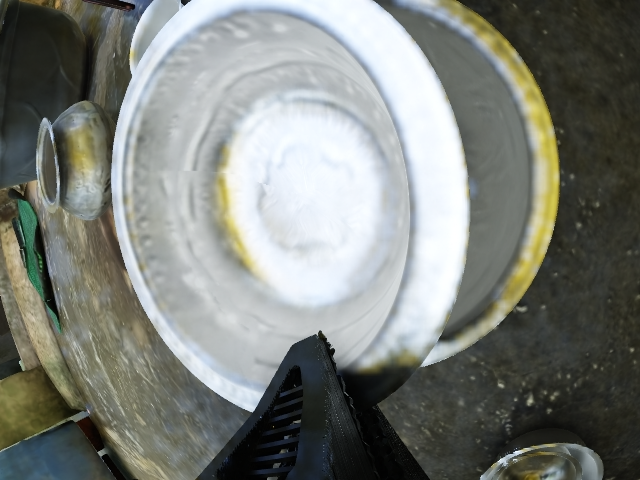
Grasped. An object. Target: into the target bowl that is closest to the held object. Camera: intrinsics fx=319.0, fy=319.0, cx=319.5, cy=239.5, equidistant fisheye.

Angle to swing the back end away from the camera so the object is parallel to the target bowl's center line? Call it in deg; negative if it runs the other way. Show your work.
Leading end at (304, 195)
50 mm back along its center line: (233, 205)
If it were straight, that would be at (235, 205)
The difference has a component of 2.2 px away from the camera
At about 1.79 px/mm, that's 2.2 / 1.79 = 1.2 mm
Its back end leans asin(1.2 / 50) = 1° that way, so its leading end points towards the camera
So: -1
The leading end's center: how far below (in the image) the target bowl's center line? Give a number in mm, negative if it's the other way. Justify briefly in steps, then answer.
Leading end at (304, 195), target bowl at (331, 176)
Gap along the axis ≈ 8.2 mm
Pushed straight in, it lands at (312, 194)
Its miss has a component of 16.3 px down in the image
Scale that way ≈ 1.9 px/mm
Offset = 16.3 / 1.9 = 8.6 mm
So: 8.6
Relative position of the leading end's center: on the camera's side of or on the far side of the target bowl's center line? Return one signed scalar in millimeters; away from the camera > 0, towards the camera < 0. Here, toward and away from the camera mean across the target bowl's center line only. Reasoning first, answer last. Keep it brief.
Leading end at (304, 195), target bowl at (331, 176)
Gap along the axis ≈ 8.2 mm
Pushed straight in, it lands at (312, 194)
Its miss has a component of 20.4 px away from the camera
Scale that way ≈ 1.66 px/mm
Offset = 20.4 / 1.66 = 12.3 mm
So: 12.3
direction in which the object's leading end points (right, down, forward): [0.51, -0.18, 0.84]
